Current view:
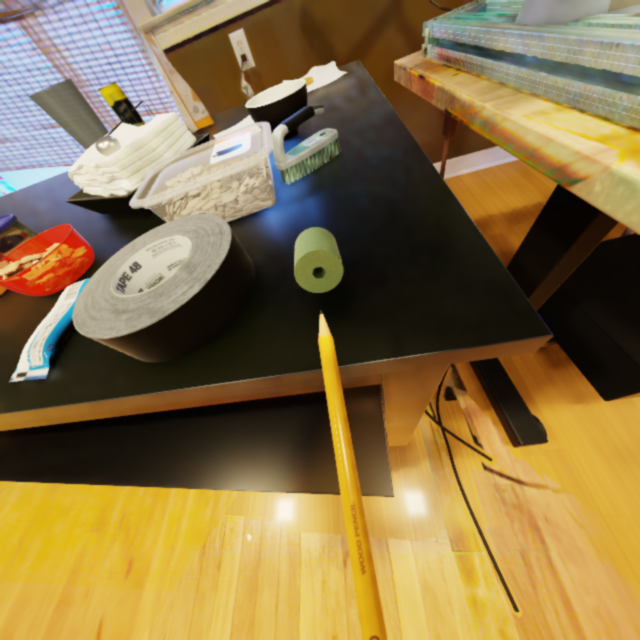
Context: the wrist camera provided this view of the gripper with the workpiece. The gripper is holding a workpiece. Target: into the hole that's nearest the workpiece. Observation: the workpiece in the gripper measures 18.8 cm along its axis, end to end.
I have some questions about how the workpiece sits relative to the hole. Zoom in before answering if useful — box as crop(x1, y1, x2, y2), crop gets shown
crop(240, 220, 410, 390)
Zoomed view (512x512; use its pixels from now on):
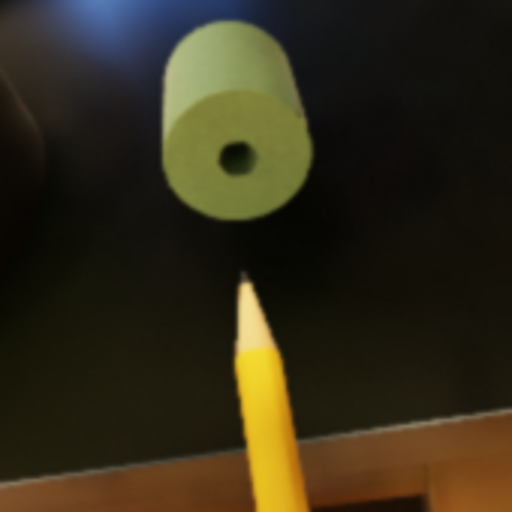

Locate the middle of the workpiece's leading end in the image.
x=243, y=271

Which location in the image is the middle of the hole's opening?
x=238, y=159

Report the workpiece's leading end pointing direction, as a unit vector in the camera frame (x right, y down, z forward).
[-0.14, -0.88, 0.46]

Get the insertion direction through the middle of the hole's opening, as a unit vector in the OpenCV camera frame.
[-0.07, -0.67, 0.74]

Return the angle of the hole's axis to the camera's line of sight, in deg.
30.5 deg

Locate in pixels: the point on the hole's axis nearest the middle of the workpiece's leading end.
x=254, y=285

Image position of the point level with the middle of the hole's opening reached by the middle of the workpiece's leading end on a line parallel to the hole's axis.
x=228, y=146

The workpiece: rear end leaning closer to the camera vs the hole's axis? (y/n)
no

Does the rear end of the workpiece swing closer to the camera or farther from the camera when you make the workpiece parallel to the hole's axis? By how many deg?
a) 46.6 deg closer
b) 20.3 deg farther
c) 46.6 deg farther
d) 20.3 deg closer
d

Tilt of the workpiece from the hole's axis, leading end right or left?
left

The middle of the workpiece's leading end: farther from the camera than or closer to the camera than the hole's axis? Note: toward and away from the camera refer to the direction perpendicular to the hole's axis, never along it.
closer

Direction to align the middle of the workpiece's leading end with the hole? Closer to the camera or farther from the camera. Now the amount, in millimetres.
farther, 3.7 mm
